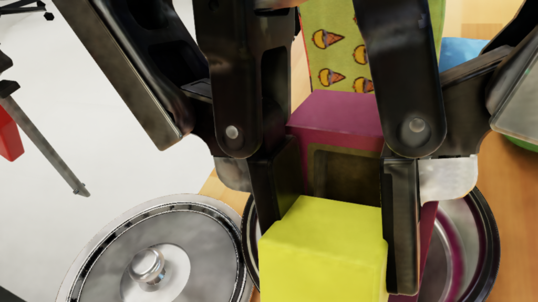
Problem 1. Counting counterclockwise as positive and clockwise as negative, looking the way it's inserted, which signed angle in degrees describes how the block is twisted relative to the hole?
3°
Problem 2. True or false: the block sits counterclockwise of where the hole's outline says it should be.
True.
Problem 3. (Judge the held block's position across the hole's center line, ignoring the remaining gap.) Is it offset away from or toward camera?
Away
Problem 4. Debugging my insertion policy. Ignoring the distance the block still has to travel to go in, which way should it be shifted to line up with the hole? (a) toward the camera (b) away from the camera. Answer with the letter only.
a
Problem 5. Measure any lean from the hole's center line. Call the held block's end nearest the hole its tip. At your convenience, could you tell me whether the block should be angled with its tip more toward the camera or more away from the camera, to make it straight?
Toward
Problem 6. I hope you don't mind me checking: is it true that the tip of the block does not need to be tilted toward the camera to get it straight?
No
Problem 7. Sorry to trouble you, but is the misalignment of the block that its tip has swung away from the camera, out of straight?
Yes
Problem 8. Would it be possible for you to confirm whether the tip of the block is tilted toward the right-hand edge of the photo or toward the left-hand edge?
It is tilted toward the right-hand edge.
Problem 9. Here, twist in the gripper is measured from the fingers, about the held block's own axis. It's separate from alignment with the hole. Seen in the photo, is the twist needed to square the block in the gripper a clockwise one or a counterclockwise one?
It's a counterclockwise twist.
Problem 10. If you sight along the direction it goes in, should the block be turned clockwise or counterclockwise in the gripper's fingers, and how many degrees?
Counterclockwise, 6 degrees
